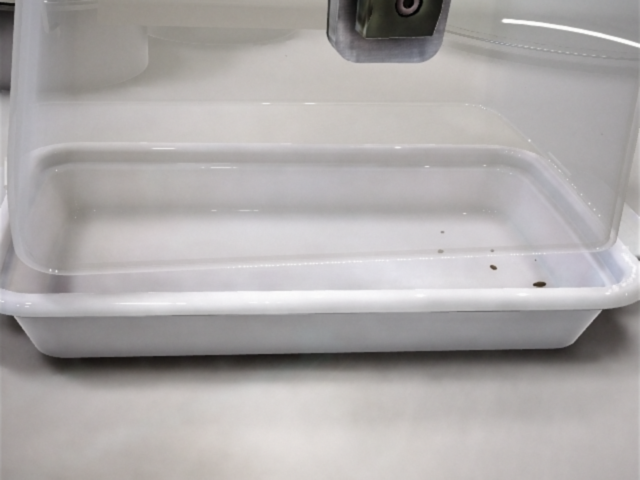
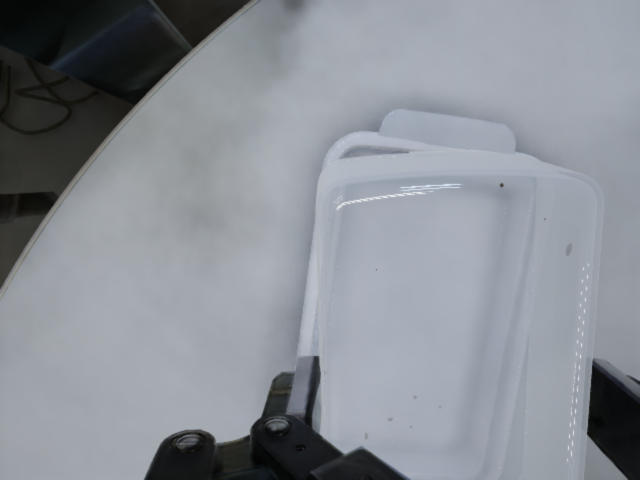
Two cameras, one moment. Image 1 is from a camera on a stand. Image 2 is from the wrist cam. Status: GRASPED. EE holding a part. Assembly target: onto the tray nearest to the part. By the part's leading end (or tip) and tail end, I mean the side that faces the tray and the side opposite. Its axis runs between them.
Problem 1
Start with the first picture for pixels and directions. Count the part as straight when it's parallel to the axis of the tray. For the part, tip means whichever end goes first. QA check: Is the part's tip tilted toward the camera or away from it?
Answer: The tip is tilted 6° away from the camera.

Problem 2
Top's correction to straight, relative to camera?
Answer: 6° away from the camera.

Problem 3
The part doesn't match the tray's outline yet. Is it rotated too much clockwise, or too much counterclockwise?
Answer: It's rotated too much counterclockwise.

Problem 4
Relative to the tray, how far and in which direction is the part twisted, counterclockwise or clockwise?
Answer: It's twisted 9° counterclockwise.

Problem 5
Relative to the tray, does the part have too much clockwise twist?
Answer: No.

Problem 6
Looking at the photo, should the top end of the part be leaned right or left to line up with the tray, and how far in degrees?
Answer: Left, 4°

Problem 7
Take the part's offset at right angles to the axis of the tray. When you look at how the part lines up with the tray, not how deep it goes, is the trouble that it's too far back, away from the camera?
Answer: Yes
